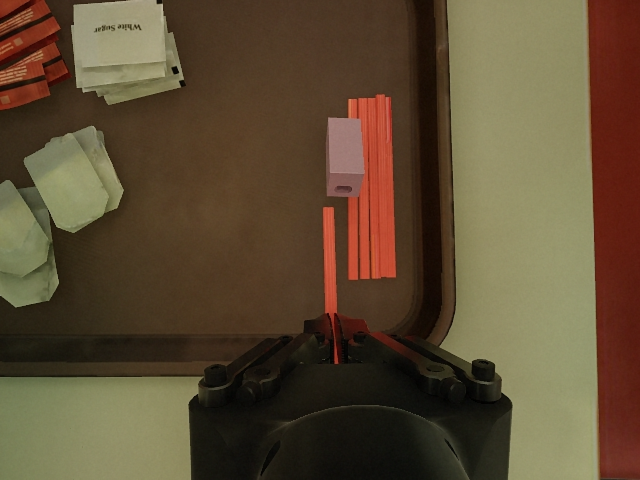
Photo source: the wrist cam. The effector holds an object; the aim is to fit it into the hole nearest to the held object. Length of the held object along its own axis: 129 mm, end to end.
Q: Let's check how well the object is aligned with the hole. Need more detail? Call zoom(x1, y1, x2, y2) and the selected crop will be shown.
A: zoom(270, 160, 370, 260)
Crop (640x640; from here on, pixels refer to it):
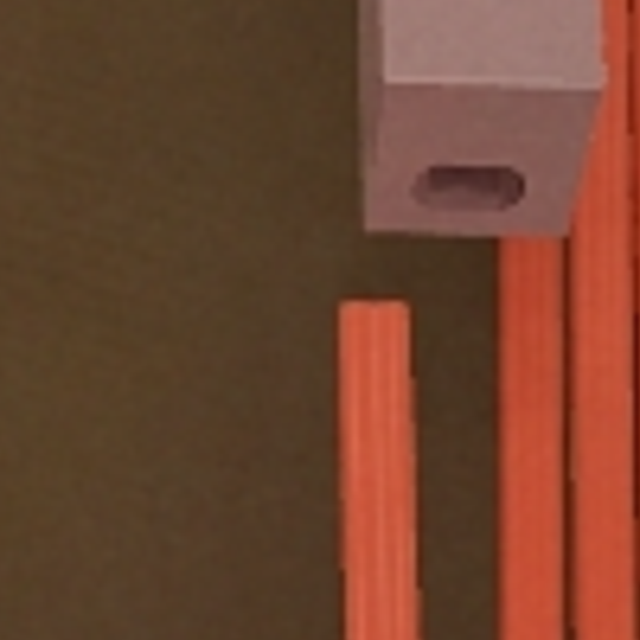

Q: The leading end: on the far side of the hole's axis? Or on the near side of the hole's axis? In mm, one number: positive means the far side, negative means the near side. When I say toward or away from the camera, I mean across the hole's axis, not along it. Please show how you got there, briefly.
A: Leading end at (373, 307), hole at (468, 188)
Gap along the axis ≈ 9.8 mm
Pushed straight in, it lands at (371, 222)
Its miss has a component of 30.3 px to the far side
Scale that way ≈ 6.13 px/mm
Offset = 30.3 / 6.13 = 4.9 mm
Final answer: 4.9

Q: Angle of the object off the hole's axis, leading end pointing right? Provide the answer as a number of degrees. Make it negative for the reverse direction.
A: 0

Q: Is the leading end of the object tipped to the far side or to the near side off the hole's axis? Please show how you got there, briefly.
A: Leading end at (373, 307)
20 mm back along its center line: (379, 511)
If it were straight, that would be at (377, 491)
The difference has a component of 24.8 px to the far side
At about 5.29 px/mm, that's 24.8 / 5.29 = 4.7 mm
Its back end leans asin(4.7 / 20) = 14° that way, so its leading end points to the near side
Final answer: Near side
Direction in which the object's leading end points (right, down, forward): [-0.02, -0.96, 0.26]
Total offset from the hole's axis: 10.6 mm
